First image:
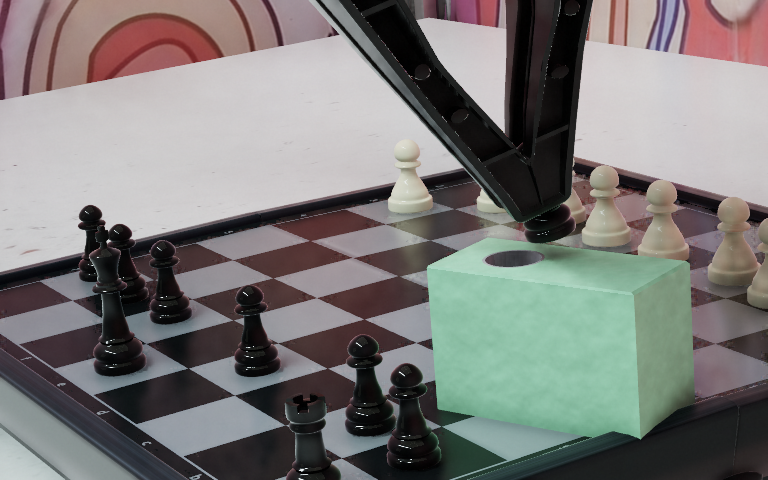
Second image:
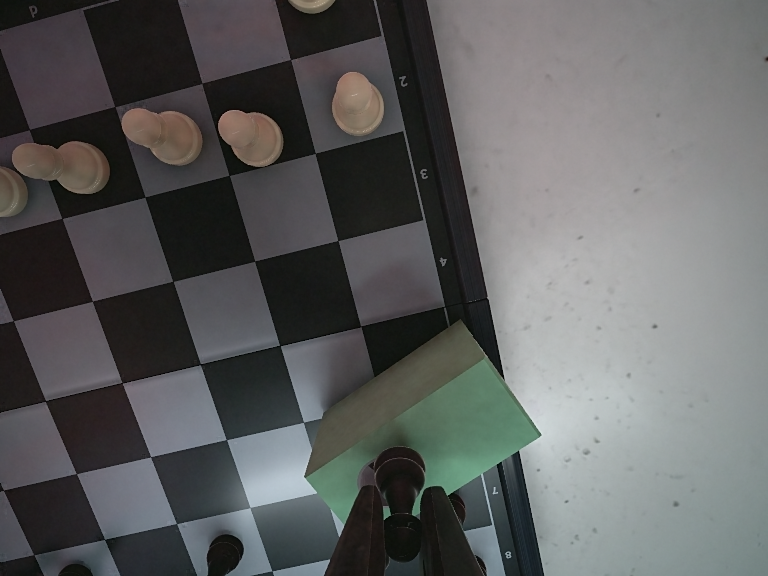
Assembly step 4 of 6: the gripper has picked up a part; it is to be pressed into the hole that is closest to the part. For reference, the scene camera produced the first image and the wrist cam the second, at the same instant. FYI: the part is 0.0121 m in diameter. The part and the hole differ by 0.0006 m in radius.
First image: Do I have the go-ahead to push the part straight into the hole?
No. Tilt the part's back end 12° right and 4° to the far side, pivoting on its leading end. Shift the part 9.2 mm left. Then guide it straight in.
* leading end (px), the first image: [551, 233]
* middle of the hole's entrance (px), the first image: [513, 258]
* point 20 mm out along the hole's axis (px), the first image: [508, 176]
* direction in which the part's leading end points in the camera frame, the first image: [0.28, 0.90, 0.32]
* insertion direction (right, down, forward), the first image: [0.08, 0.96, 0.27]
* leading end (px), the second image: [399, 465]
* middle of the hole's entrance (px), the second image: [386, 482]
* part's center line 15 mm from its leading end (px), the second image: [401, 521]
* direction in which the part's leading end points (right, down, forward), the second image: [0.00, -0.39, 0.92]
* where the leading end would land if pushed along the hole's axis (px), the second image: [398, 451]
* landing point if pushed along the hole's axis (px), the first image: [552, 256]
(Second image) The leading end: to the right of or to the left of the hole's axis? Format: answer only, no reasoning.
right
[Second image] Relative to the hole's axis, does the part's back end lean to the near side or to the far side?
far side
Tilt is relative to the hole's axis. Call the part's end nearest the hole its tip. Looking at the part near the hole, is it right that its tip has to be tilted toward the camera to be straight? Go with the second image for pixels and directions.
No
